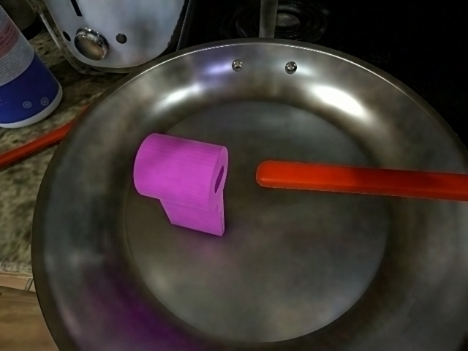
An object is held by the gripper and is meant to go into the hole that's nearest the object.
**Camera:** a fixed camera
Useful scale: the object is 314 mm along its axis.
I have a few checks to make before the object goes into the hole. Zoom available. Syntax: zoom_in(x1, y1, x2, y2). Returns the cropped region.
zoom_in(190, 100, 360, 270)
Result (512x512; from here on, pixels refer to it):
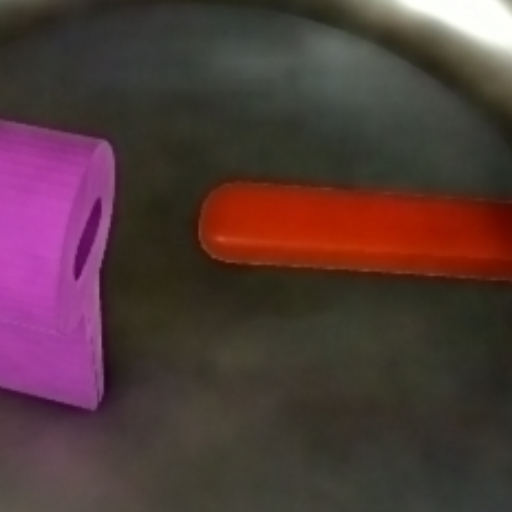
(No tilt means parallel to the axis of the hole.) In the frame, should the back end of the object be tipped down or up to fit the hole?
down
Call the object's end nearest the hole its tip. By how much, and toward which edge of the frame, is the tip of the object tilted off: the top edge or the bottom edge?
7° toward the bottom edge
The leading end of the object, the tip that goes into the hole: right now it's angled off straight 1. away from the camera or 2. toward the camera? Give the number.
1
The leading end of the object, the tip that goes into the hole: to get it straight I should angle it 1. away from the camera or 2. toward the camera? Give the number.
2
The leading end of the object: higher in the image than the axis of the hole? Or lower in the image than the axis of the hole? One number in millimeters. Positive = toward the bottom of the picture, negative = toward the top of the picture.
-8
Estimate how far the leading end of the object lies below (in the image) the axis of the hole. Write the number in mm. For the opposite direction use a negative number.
-8
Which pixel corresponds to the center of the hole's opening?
(88, 238)
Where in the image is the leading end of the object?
(202, 219)
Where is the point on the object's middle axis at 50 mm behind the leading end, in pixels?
(482, 238)
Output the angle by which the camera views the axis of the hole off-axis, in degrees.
78°
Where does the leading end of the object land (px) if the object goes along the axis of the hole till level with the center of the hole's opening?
(96, 197)
